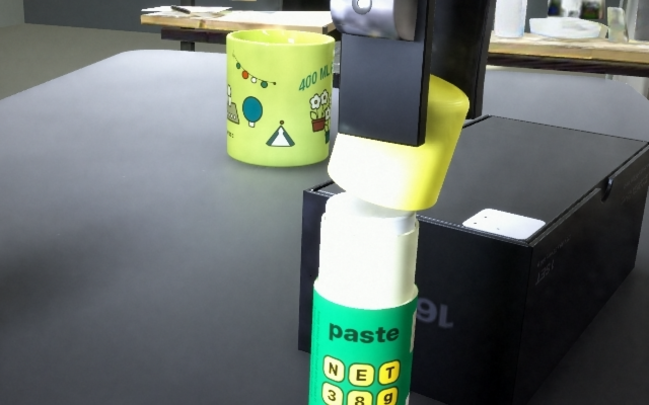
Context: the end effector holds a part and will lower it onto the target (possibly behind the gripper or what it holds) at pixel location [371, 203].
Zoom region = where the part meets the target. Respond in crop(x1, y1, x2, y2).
crop(260, 60, 490, 290)
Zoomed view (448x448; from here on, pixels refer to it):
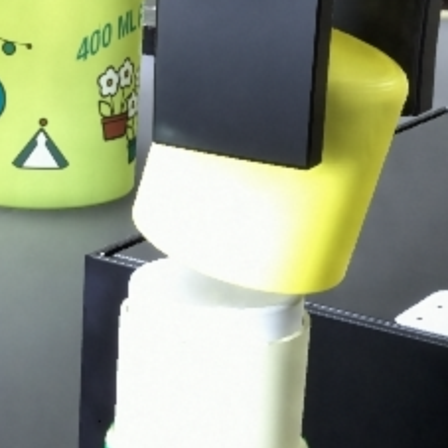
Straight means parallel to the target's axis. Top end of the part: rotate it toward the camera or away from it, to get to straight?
Away
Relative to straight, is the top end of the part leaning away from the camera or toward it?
It leans 5 degrees toward the camera.
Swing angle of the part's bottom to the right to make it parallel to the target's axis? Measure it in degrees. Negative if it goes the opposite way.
13
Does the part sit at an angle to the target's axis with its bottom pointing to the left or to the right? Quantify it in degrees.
Left, 13°
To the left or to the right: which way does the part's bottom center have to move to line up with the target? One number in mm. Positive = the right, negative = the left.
-2.6
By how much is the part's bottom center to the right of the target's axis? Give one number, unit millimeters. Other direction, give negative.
2.6
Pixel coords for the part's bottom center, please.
[238, 240]
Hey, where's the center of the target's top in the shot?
[217, 280]
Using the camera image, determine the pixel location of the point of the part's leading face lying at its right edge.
[344, 269]
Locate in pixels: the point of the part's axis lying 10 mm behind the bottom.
[259, 175]
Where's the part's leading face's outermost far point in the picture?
[243, 201]
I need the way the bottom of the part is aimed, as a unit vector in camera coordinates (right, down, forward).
[-0.25, 0.87, 0.41]
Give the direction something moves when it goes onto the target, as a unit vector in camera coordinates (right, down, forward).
[-0.04, 0.95, 0.32]
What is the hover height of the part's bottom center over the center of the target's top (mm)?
6.3 mm
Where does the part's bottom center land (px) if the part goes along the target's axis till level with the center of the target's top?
[235, 283]
